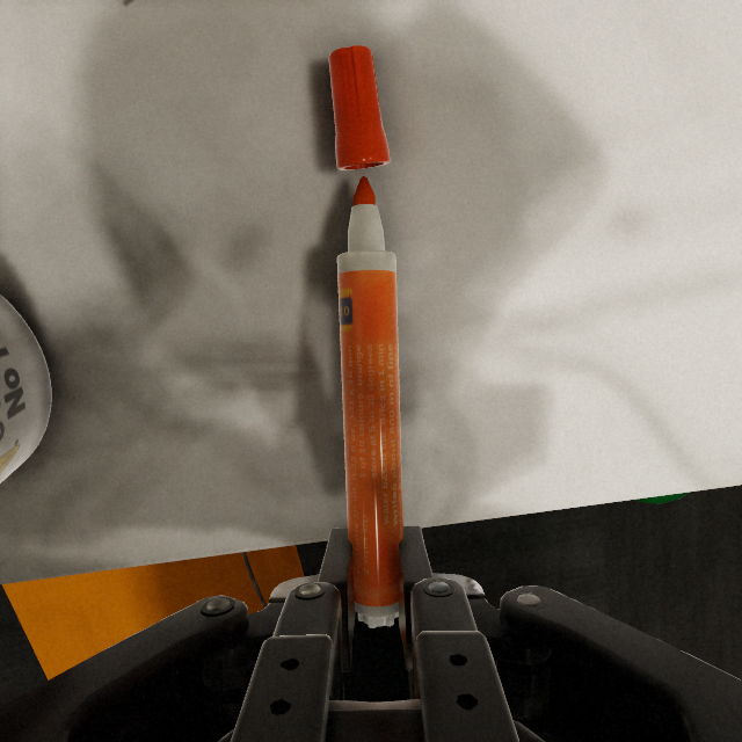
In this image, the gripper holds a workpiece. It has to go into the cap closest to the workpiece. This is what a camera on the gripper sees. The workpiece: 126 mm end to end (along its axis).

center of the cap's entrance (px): [363, 166]
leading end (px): [363, 176]
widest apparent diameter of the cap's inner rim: 41 px
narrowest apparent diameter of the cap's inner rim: 4 px
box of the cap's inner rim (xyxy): [343, 162, 383, 169]
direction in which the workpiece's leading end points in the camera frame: [-0.03, -1.00, -0.05]
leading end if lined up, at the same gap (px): [365, 175]
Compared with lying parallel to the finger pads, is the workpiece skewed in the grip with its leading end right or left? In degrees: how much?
0 deg
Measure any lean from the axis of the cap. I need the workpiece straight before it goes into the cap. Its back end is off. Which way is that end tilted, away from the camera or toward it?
Toward the camera.
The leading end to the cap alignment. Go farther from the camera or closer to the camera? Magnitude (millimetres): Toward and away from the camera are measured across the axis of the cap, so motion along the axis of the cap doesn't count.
Hard to tell from this view: somewhere between 11.0 mm closer and 2.0 mm farther. A closer look or another angle would help.
